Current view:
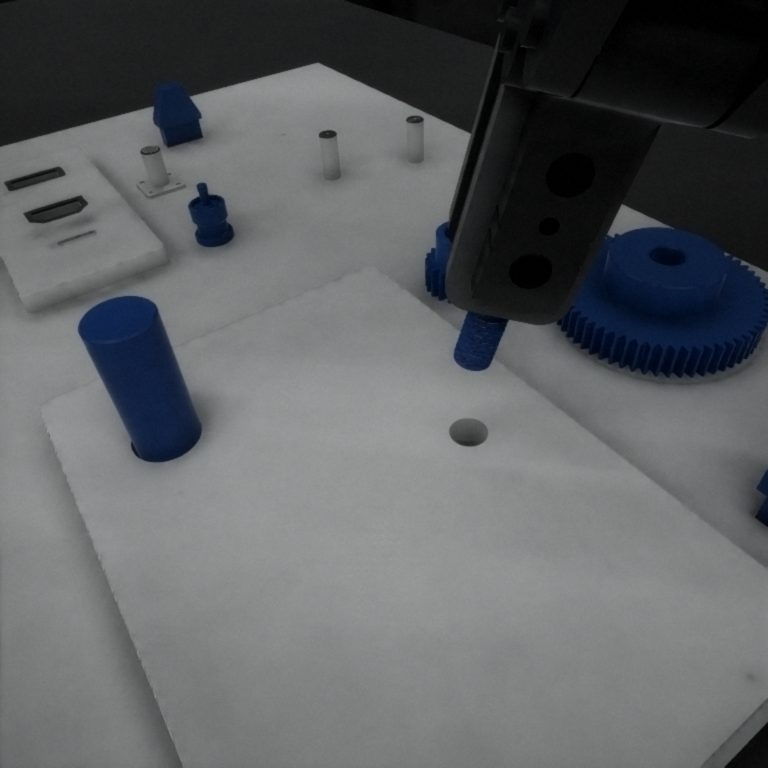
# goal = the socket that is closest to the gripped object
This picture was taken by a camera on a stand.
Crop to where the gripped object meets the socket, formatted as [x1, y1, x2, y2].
[340, 290, 550, 500]
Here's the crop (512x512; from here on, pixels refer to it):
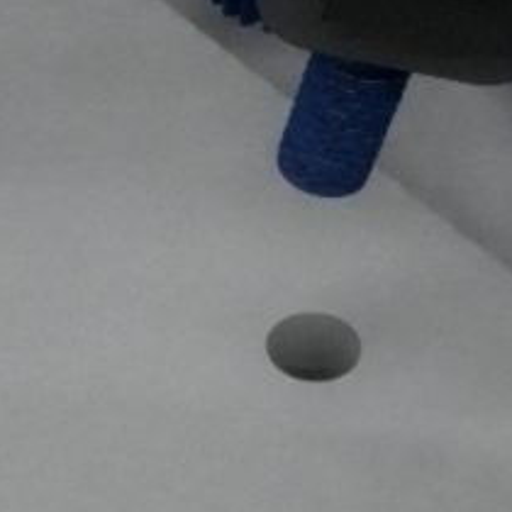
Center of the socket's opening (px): [314, 345]
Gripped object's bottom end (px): [321, 166]
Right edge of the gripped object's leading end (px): [368, 176]
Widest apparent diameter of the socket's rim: 93 px
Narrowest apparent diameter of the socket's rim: 68 px
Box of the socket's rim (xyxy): [267, 311, 360, 379]
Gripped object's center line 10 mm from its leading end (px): [353, 77]
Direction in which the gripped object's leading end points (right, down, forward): [-0.16, 0.71, 0.69]
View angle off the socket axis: 42 degrees
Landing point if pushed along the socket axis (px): [311, 345]
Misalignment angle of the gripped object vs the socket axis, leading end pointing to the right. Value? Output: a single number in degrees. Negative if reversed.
-12
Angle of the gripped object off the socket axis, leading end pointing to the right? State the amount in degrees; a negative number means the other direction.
-12
